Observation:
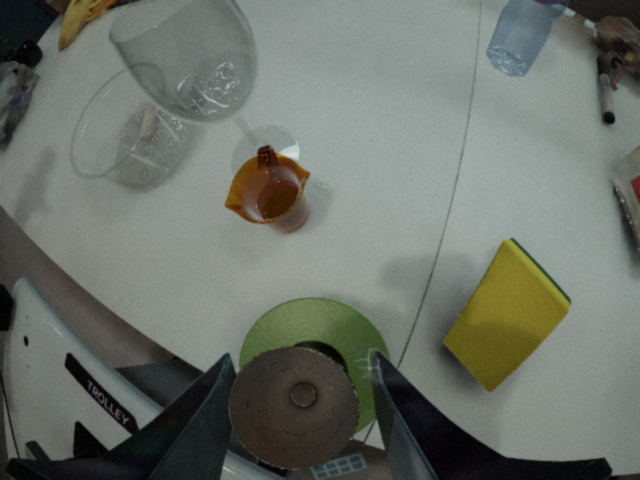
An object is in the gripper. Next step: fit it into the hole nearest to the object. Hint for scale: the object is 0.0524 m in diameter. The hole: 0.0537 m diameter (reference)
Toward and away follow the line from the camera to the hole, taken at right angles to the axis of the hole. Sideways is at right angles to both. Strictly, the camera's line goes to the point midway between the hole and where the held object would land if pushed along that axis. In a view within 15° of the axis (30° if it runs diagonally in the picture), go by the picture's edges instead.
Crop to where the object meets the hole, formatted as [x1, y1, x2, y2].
[150, 280, 350, 480]
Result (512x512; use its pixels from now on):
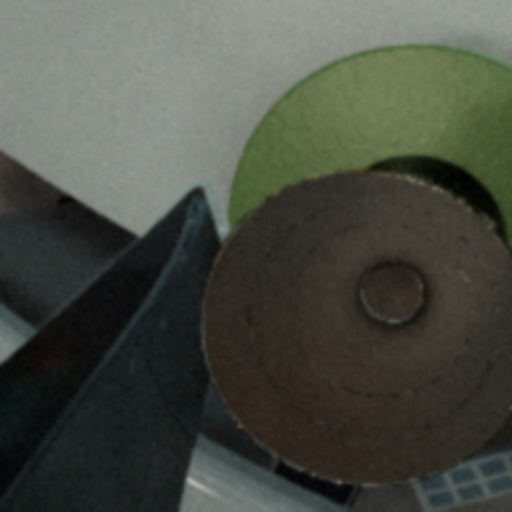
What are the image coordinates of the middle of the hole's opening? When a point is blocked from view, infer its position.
(415, 242)
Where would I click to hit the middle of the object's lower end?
(414, 263)
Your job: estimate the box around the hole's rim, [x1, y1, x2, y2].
[327, 155, 507, 325]
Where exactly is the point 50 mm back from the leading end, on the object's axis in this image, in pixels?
(402, 280)
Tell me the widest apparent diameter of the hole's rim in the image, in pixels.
182 px
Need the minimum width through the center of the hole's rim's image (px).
168 px
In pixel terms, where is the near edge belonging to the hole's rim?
(462, 168)
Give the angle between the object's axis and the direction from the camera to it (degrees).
5.3°
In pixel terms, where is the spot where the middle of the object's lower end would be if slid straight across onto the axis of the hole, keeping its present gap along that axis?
(411, 249)
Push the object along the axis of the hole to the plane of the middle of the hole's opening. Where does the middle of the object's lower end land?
(418, 257)
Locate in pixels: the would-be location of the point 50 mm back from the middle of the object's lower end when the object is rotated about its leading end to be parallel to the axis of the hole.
(376, 323)
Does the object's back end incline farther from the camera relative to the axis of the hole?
no
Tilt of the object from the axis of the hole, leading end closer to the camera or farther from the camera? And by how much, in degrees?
farther, 13.8°
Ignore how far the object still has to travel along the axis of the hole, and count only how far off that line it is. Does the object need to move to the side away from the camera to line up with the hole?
No
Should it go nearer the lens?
Yes
